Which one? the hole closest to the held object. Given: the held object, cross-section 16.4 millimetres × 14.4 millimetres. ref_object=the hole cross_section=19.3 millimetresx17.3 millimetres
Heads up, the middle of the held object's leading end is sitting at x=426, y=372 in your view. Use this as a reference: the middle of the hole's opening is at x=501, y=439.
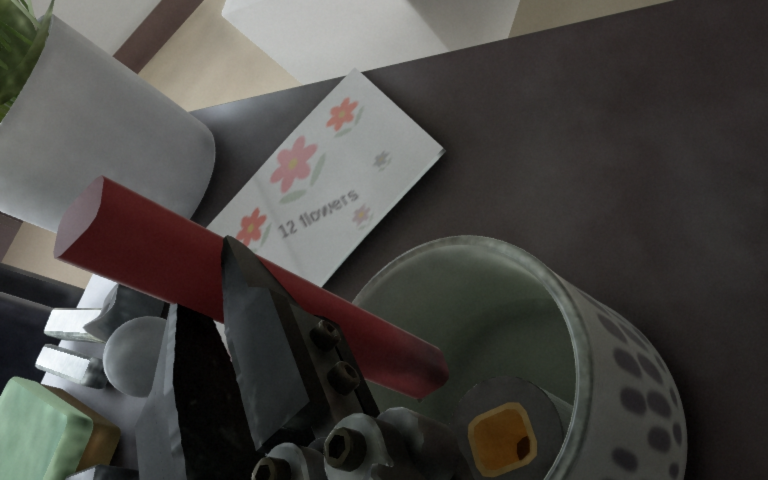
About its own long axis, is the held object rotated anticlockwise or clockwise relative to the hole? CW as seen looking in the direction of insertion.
Anticlockwise
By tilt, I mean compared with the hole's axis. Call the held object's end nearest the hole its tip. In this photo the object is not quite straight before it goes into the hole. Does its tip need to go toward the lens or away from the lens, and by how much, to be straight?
Away from the lens, 2°
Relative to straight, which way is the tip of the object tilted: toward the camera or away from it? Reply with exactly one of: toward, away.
toward
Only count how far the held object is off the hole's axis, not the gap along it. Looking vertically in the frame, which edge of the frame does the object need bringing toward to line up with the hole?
The bottom edge
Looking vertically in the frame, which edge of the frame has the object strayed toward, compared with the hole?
The top edge
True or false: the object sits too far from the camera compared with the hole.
True
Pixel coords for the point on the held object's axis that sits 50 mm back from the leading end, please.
x=325, y=327
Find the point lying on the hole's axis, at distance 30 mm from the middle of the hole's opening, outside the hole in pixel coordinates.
x=455, y=421
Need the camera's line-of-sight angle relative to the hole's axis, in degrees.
28°
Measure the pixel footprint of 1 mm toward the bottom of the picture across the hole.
3.0
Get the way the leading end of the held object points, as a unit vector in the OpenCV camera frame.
[0.62, 0.41, 0.67]
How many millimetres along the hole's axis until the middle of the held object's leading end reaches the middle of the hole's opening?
24.6 mm
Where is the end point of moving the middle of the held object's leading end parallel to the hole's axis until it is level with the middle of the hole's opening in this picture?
x=463, y=389
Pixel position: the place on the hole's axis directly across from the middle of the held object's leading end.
x=464, y=425
